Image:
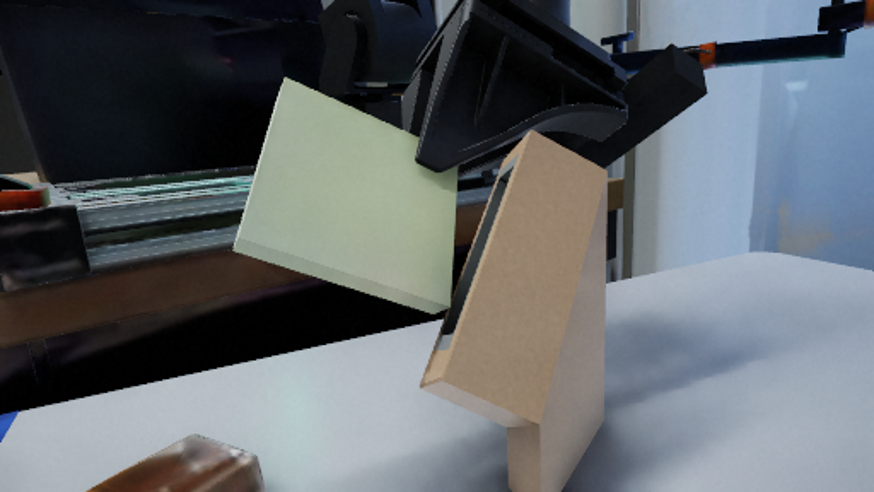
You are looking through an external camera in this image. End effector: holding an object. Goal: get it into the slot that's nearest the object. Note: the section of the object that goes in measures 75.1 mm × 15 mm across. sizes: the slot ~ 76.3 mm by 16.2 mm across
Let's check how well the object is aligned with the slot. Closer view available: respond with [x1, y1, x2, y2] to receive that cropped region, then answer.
[190, 0, 570, 380]
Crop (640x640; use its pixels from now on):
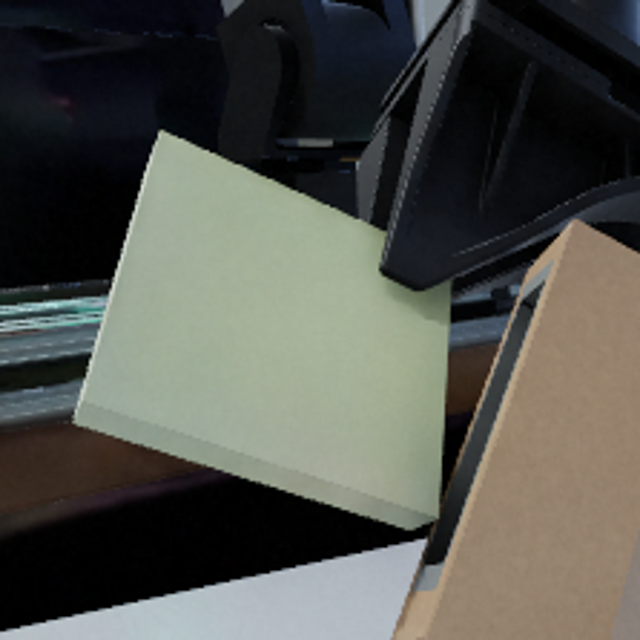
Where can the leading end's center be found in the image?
(433, 389)
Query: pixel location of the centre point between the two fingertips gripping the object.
(385, 300)
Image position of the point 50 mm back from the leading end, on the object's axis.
(238, 324)
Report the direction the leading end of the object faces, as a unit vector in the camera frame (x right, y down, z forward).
[0.89, 0.28, 0.36]
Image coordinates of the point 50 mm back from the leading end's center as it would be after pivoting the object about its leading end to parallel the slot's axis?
(247, 296)
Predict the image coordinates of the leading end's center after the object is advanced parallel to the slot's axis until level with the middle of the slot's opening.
(472, 409)
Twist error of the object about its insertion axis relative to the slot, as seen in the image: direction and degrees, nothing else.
counterclockwise 10°
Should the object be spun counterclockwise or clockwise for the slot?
Clockwise
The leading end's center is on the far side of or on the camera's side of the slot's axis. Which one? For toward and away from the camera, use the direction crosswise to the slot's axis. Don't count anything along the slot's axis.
Far side
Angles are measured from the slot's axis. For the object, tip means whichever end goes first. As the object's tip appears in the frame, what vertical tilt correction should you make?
Tip tilted down
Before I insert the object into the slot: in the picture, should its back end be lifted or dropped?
Lifted
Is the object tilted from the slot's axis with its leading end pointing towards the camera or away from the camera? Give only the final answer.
Away
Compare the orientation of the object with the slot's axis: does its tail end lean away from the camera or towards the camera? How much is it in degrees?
Towards, 13°
